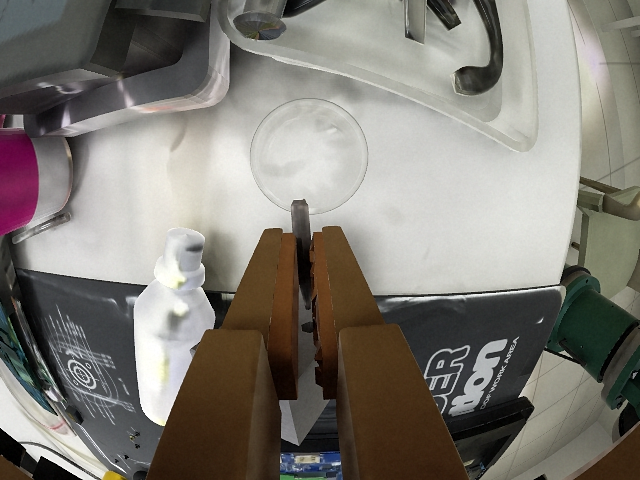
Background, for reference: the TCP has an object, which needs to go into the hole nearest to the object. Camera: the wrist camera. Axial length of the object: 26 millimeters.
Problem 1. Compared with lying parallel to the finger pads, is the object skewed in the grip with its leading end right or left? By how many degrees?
right, 2°
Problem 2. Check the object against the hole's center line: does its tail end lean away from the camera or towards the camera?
away
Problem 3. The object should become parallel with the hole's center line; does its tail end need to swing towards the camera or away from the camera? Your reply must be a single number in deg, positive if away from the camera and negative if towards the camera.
-4
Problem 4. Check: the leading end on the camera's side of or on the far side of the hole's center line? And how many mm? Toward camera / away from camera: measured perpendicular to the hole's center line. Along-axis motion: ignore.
camera's side, 5.5 mm
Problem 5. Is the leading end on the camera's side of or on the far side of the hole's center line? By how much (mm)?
camera's side, 5.5 mm
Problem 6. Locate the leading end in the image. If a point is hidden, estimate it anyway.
(308, 308)
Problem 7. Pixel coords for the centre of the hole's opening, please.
(310, 327)
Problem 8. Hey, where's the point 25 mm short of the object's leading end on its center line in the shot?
(299, 205)
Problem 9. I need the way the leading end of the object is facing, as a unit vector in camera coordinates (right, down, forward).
[0.06, 0.97, 0.23]
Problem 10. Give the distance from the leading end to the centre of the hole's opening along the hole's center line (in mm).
9.4 mm
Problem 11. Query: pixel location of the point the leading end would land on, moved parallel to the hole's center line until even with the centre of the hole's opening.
(311, 339)
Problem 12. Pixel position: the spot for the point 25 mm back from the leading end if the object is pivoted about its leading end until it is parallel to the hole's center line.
(298, 206)
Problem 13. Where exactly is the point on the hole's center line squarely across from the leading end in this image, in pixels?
(307, 297)
